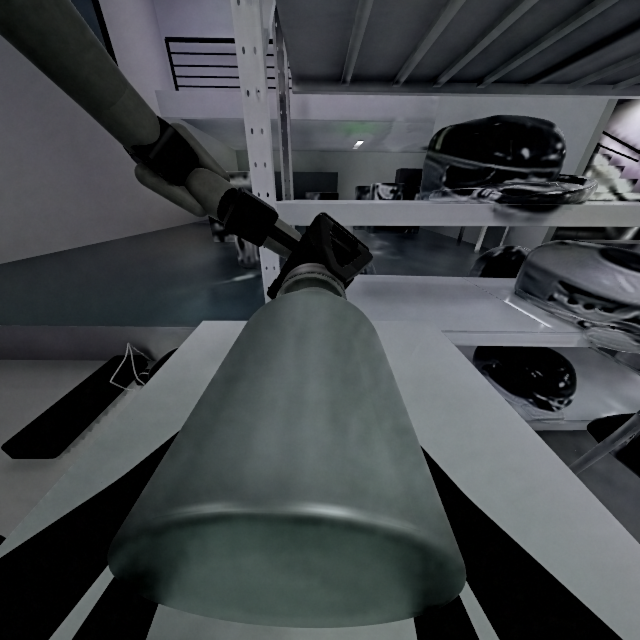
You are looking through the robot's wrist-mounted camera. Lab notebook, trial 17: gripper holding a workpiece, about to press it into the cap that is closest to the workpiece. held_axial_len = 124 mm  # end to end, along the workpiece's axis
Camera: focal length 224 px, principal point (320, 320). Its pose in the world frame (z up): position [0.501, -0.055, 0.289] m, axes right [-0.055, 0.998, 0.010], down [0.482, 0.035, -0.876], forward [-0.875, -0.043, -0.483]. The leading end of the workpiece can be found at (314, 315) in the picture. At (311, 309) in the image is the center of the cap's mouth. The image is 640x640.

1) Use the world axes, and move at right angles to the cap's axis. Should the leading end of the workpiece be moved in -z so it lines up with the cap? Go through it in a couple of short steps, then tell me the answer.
Move right ≈ -2.6 mm, along [-0.03, 0.99, -0.10]
Move away from the camera ≈ -2.7 mm, along [0.00, -0.10, -0.99]
z: -2.6 × -0.1 + -2.7 × -0.99 = 2.9 mm
Answer: no
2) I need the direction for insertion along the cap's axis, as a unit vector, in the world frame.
[-1.00, -0.03, 0.00]
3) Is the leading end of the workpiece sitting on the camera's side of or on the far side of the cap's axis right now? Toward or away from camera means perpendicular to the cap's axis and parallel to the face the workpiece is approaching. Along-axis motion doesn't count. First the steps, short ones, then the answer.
Leading end at (314, 315), cap at (311, 309)
Gap along the axis ≈ 4.6 mm
Pushed straight in, it lands at (314, 312)
Its miss has a component of 3.4 px away from the camera
Scale that way ≈ 1.26 px/mm
Offset = 3.4 / 1.26 = 2.7 mm
Answer: far side
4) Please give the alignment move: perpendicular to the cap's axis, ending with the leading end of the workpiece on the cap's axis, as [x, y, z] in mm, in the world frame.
[0.1, -2.3, 2.9]
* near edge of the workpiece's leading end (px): (317, 287)
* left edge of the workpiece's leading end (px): (283, 312)
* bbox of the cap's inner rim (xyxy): [278, 276, 344, 337]
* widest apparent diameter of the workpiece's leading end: 61 px
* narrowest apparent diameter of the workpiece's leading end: 53 px
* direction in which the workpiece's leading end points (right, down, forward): [0.02, -0.48, 0.88]
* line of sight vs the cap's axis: 26°
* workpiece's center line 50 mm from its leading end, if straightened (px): (309, 362)
